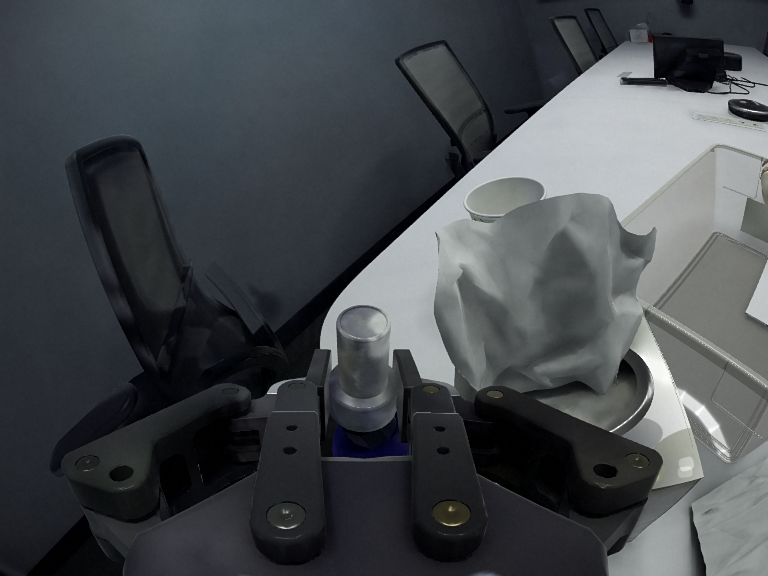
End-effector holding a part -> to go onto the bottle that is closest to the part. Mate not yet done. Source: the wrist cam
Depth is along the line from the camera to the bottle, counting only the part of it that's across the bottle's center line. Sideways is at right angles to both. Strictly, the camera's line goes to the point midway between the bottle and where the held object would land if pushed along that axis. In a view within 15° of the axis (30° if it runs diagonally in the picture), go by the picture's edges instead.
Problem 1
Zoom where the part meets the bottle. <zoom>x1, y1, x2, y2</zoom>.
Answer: <zoom>220, 230, 450, 460</zoom>
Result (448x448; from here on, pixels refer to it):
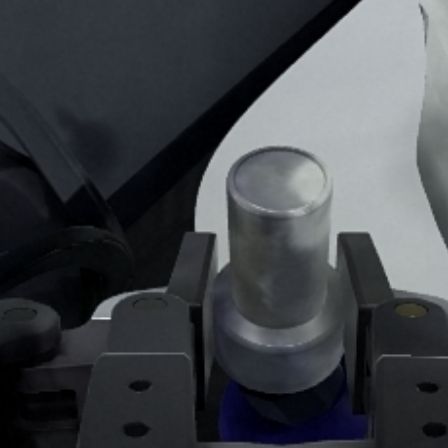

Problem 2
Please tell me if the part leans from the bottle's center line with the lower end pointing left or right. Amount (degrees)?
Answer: 20° left
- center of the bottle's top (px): (278, 356)
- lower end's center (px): (278, 338)
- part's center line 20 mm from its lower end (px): (278, 278)
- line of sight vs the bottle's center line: 40°
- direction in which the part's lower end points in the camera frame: [-0.05, 0.81, 0.59]
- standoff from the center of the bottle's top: 6.0 mm
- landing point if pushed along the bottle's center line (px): (288, 352)
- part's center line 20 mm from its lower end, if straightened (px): (239, 283)
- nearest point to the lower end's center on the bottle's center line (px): (267, 342)
